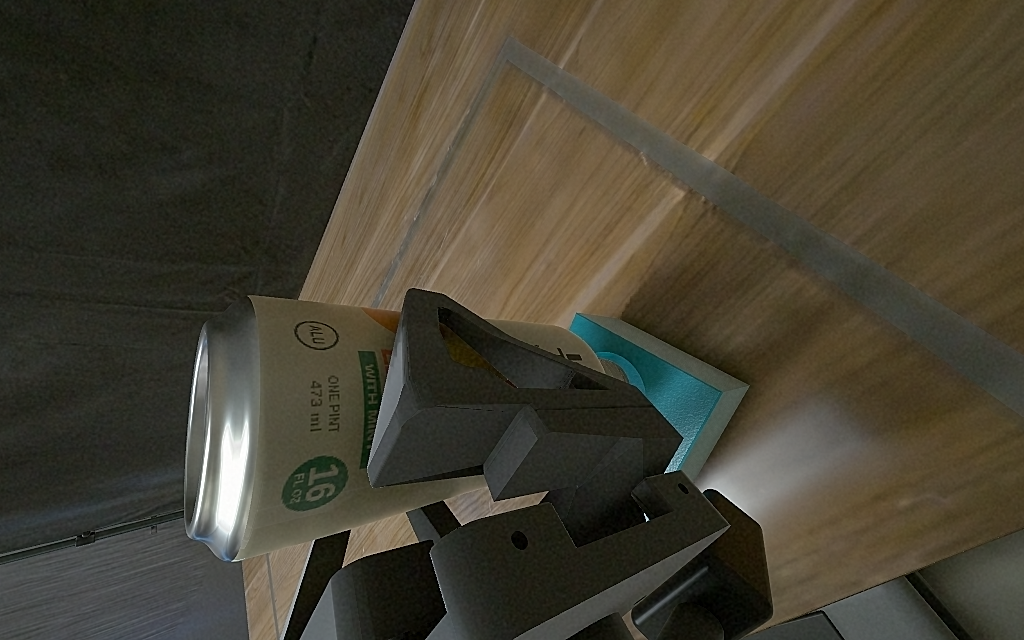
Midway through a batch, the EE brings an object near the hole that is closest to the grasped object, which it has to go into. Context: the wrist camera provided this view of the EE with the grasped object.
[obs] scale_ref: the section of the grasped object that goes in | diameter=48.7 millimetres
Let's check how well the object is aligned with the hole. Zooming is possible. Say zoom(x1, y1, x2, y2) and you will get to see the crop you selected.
zoom(190, 110, 720, 640)
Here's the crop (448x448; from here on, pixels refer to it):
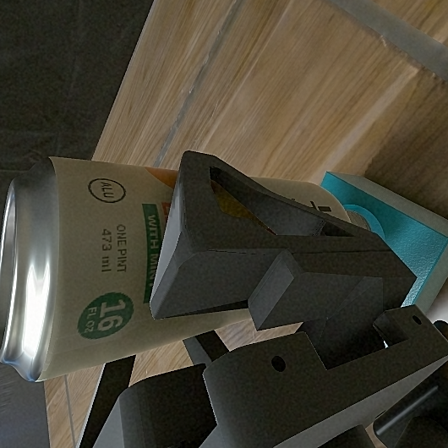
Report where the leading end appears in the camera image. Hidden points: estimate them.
[350, 235]
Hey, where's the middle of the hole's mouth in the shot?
[350, 241]
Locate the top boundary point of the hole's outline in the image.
[343, 205]
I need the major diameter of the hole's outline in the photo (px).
76 px
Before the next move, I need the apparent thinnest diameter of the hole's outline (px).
64 px
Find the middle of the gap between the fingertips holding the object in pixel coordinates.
[172, 215]
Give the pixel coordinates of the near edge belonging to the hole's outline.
[384, 236]
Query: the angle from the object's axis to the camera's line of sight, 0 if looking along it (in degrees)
33.0°
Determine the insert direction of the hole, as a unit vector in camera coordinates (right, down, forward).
[0.69, 0.07, 0.72]
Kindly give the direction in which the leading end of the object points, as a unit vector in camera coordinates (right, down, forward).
[0.73, 0.08, 0.68]
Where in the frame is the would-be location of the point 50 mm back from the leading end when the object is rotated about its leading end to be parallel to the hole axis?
[306, 240]
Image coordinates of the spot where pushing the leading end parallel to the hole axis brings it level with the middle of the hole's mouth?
[353, 234]
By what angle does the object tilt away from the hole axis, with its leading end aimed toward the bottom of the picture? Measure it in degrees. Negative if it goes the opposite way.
1.4
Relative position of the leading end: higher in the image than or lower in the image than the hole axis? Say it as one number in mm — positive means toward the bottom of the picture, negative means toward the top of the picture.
-4
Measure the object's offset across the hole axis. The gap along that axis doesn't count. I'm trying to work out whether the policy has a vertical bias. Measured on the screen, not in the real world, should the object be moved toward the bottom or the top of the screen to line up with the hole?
Bottom
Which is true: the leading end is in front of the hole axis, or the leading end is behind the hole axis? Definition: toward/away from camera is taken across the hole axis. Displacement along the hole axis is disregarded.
In front
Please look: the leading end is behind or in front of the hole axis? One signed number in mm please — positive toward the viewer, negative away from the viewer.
3
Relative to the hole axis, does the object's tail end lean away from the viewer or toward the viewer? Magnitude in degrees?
Away, 2.9°
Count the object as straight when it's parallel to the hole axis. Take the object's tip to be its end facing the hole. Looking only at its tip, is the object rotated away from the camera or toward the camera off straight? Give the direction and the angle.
Toward the camera, 2.9°
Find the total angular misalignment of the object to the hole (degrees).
3.2°
